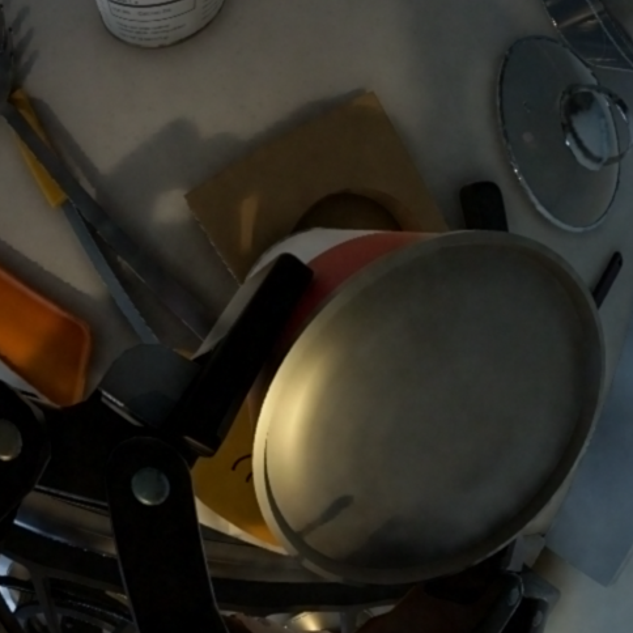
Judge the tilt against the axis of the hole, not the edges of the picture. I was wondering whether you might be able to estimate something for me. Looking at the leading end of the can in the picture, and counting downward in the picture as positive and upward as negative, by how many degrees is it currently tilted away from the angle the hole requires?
-4°
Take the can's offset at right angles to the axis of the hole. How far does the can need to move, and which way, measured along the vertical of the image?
25.8 mm toward the top
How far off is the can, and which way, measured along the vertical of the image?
25.8 mm toward the bottom
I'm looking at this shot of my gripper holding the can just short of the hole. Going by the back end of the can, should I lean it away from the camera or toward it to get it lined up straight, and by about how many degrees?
Away from the camera, 3°
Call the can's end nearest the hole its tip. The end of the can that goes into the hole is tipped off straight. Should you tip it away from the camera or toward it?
toward
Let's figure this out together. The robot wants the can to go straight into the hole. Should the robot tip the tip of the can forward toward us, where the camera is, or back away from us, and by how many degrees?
Forward toward us, 3 degrees.
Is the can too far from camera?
No
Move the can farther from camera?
Yes
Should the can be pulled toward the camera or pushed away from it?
pushed
